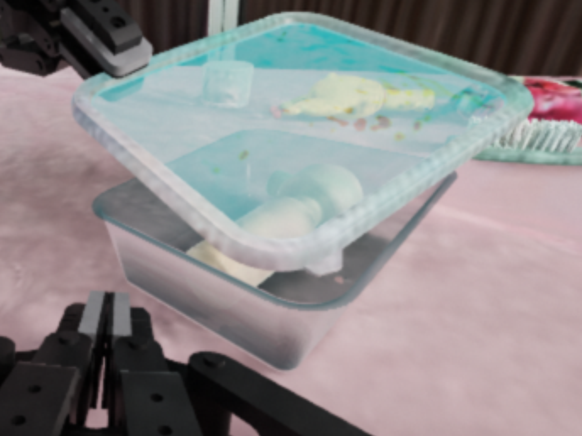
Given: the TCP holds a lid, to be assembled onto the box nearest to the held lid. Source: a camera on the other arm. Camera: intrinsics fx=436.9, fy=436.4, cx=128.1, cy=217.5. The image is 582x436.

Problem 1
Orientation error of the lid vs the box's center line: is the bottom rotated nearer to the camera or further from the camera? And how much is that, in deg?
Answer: Further, 15°

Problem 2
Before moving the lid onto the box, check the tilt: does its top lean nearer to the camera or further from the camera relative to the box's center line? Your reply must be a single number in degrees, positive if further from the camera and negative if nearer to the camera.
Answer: -15

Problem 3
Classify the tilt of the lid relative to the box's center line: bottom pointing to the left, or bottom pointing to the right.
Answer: Left

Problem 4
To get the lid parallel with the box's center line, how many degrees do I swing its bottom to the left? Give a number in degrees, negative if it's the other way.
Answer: -7

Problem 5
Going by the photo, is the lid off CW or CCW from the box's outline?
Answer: It's off 8° CW.

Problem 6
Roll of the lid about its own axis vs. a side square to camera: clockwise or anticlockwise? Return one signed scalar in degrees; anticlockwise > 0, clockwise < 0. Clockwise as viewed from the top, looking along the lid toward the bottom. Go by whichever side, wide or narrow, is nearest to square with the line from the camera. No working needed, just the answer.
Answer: -30

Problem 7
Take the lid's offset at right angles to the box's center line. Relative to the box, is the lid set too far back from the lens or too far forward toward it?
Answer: Too far forward toward the lens, 10.8 mm.

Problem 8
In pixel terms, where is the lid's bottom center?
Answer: [292, 104]

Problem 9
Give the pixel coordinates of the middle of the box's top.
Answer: [278, 184]

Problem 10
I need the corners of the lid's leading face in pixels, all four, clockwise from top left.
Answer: [45, 105], [294, 13], [545, 104], [290, 310]

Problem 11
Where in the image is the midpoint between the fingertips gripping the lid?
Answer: [121, 66]

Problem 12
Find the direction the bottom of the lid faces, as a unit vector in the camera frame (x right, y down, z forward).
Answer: [0.01, 0.70, 0.71]

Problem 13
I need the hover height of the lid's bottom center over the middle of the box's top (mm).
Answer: 39.5 mm

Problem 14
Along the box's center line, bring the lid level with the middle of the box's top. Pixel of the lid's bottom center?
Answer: [279, 195]
